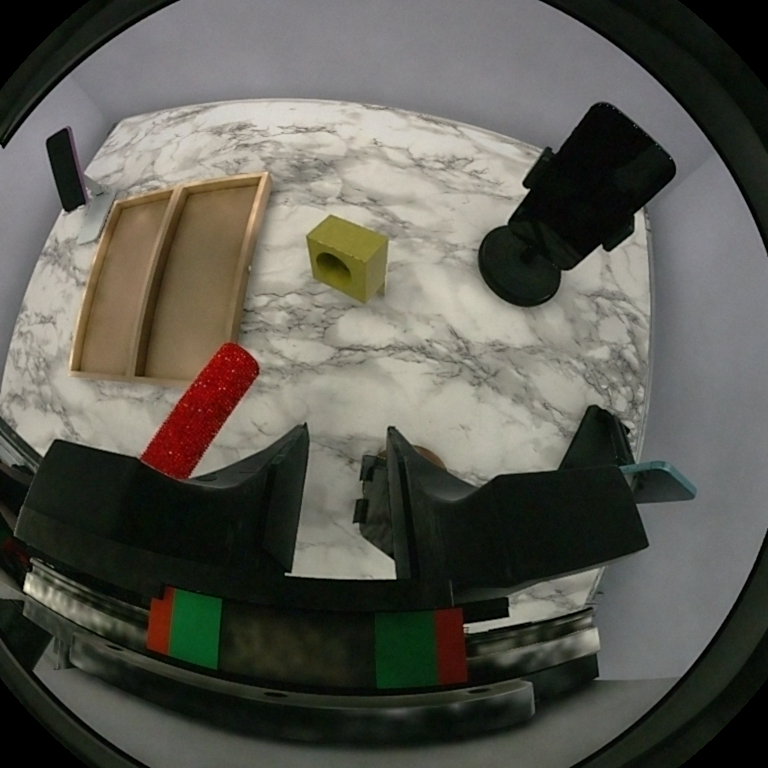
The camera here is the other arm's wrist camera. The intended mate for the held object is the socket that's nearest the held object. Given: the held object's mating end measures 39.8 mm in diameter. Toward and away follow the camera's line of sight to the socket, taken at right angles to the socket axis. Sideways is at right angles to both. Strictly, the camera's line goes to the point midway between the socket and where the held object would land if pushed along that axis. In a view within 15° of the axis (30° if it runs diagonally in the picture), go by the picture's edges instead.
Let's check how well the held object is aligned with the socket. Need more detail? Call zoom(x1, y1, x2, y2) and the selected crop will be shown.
zoom(100, 210, 440, 550)
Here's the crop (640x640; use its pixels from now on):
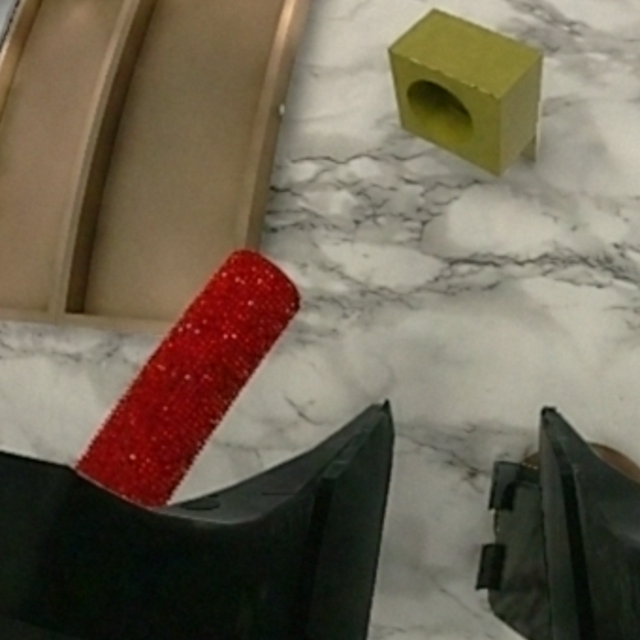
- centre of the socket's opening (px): x=439, y=112
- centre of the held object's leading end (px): x=268, y=277
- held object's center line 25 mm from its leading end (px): x=235, y=321
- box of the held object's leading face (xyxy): [235, 247, 302, 306]
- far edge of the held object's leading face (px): x=260, y=289
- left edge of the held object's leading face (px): x=236, y=250
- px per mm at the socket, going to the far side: 1.1
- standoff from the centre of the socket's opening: 112.2 mm
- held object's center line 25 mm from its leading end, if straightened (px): x=233, y=322
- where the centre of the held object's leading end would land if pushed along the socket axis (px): x=418, y=109
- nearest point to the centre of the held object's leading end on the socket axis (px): x=287, y=287
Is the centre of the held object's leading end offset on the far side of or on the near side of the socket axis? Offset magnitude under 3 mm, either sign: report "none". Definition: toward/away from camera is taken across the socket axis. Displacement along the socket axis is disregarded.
far side
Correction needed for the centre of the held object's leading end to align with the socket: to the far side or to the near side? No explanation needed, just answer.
near side
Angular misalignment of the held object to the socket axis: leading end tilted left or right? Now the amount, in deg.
1° left
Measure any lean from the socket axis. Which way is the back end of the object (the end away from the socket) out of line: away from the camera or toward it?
Toward it
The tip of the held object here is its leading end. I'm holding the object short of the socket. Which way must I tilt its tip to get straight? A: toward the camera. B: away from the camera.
A
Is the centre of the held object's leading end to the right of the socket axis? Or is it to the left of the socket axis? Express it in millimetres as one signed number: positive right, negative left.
-8.9
